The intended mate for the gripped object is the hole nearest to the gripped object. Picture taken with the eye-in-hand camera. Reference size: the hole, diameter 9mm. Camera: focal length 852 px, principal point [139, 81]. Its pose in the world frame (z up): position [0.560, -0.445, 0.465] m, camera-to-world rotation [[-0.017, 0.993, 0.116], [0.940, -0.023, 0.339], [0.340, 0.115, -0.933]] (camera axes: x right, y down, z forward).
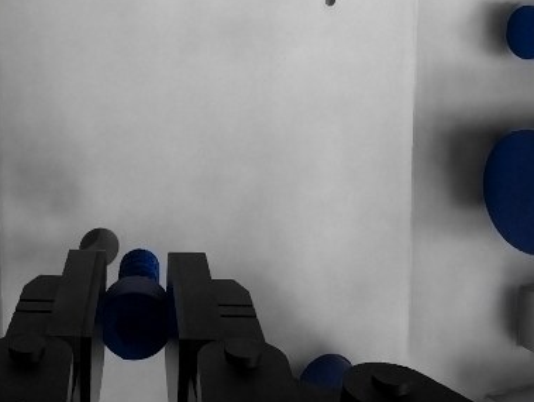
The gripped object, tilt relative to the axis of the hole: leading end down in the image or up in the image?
Up
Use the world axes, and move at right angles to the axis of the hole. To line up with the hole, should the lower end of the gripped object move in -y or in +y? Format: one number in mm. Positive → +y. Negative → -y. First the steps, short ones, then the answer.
Move right ≈ -4.3 mm, along [-0.02, 1.00, 0.00]
Move down in the image ≈ -0.1 mm, along [1.00, 0.02, 0.00]
y: -4.3 × 1.0 + -0.1 × 0.02 = -4.3 mm
Answer: -4.3
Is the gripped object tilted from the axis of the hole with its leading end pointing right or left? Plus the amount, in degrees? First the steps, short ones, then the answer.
Leading end at [139, 267]
20 mm back along its center line: [136, 307]
If it were straight, that would be at [176, 301]
The difference has a component of 37.6 px left
At about 5.11 px/mm, that's 37.6 / 5.11 = 7.4 mm
Its rear end leans asin(7.4 / 20) = 22° that way, so its leading end points right
Answer: 22 deg right
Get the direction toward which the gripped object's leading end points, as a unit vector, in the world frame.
[-0.04, 0.37, -0.93]
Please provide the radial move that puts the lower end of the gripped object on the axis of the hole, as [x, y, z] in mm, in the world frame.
[-0.1, -4.3, 0.0]
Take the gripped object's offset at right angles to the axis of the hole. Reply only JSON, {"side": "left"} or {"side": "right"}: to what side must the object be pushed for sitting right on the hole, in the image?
{"side": "left"}
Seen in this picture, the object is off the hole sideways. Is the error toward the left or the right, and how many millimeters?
Toward the right, 4.3 mm
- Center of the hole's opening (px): [99, 248]
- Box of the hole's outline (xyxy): [79, 228, 118, 268]
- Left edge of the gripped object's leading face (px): [119, 266]
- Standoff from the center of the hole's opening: 14.4 mm
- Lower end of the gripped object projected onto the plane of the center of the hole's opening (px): [117, 246]
